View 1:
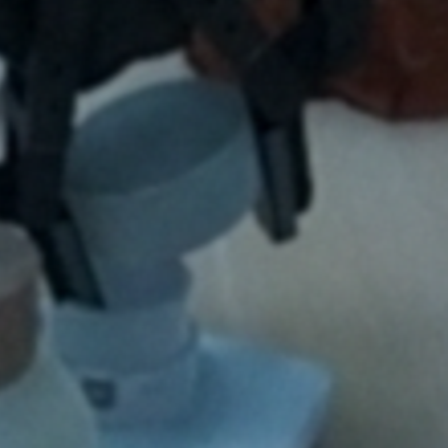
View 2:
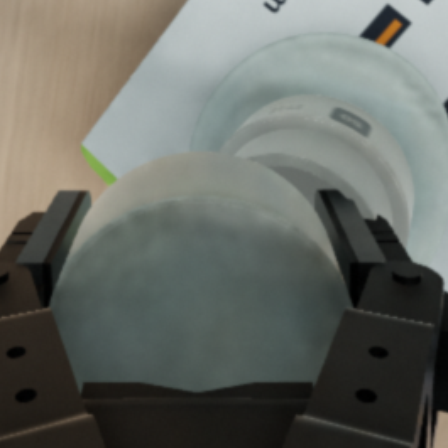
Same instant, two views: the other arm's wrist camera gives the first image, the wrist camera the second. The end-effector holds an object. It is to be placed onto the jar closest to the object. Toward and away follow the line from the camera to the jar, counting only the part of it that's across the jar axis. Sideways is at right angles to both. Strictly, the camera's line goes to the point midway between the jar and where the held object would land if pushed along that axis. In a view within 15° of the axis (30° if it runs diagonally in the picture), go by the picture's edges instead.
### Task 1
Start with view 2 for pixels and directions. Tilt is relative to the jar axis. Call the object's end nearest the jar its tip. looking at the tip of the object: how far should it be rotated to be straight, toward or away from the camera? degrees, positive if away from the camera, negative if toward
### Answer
-10°
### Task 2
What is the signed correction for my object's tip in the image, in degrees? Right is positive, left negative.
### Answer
16°
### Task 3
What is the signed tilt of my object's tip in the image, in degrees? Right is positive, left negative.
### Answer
-16°
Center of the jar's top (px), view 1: [119, 276]
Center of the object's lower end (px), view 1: [166, 205]
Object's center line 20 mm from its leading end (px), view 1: [150, 144]
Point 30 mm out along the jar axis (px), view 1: [125, 181]
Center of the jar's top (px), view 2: [284, 247]
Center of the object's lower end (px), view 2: [201, 278]
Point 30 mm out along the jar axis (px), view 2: [248, 320]
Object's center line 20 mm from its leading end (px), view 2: [200, 336]
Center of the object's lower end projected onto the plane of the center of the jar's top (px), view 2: [234, 230]
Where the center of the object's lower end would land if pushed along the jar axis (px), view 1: [159, 275]
